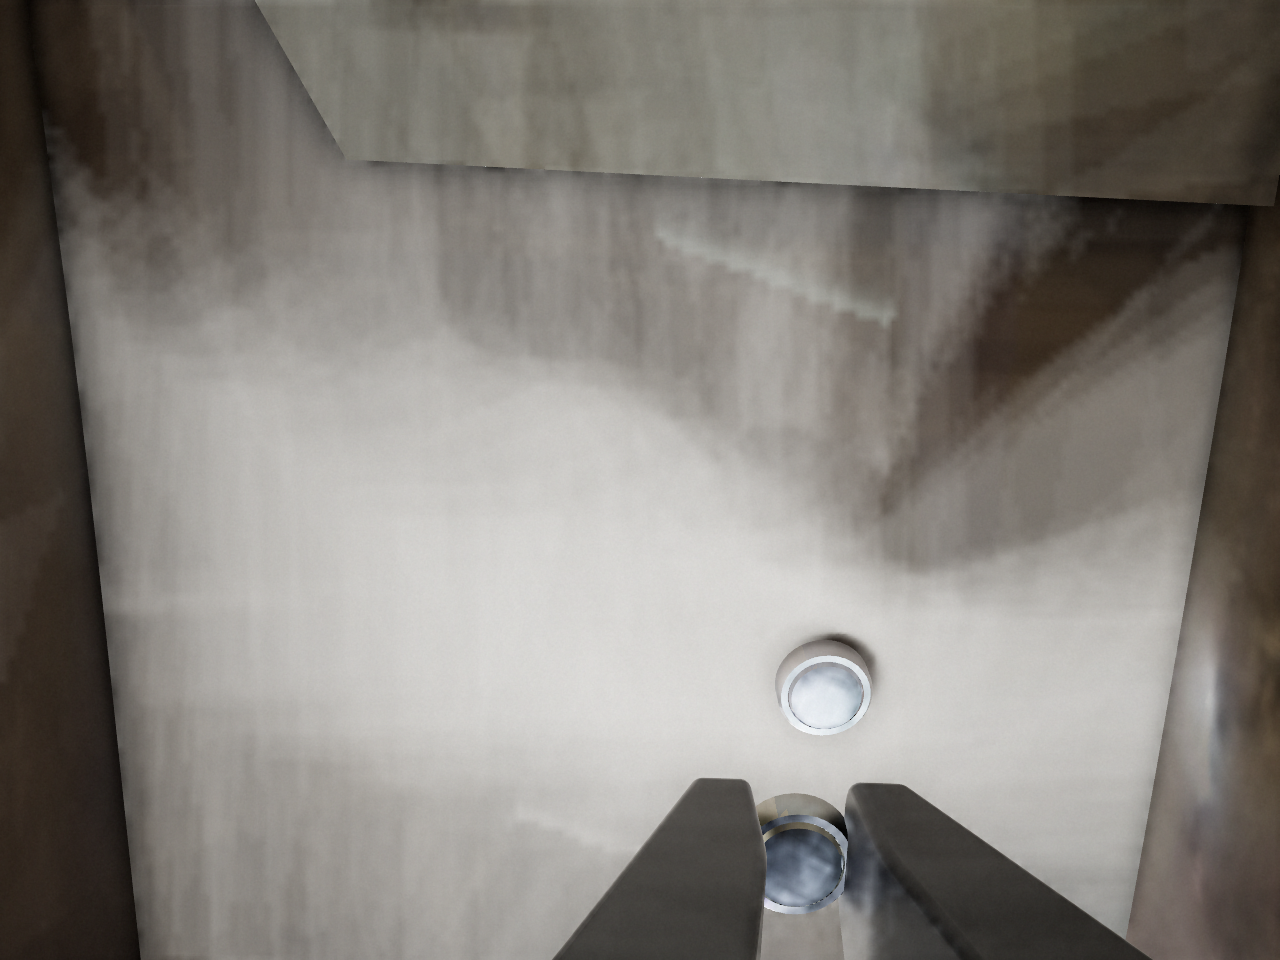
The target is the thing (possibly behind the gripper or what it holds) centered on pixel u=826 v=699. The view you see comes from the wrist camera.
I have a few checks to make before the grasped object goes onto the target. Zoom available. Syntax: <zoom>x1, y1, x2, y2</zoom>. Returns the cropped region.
<zoom>550, 510, 1000, 960</zoom>
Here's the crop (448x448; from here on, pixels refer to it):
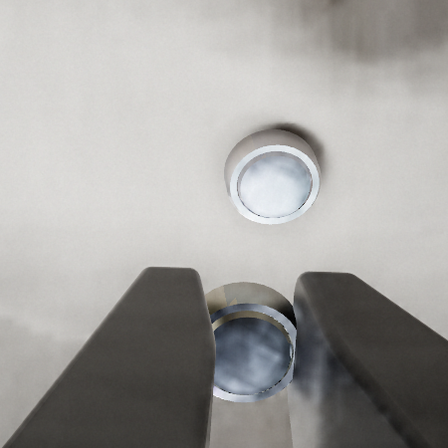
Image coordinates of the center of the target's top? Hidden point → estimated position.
(275,188)
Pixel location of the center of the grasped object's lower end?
(241,331)
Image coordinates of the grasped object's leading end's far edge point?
(254,381)
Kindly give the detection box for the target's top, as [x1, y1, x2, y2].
[229, 146, 321, 229]
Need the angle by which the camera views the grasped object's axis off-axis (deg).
31
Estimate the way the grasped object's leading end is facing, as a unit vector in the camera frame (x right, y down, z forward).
[0.00, -0.28, 0.96]
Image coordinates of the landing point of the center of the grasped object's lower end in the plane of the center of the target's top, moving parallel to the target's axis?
(210,175)
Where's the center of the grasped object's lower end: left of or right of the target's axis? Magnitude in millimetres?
5.5 mm left
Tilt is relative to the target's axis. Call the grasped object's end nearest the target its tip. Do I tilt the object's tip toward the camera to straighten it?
Yes.
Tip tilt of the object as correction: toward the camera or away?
As correction, the tip should be tilted 4° toward the camera.
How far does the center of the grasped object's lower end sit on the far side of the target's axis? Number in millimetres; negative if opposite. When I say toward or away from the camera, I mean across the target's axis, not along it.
-2.9
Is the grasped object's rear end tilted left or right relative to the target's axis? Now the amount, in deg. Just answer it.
0°
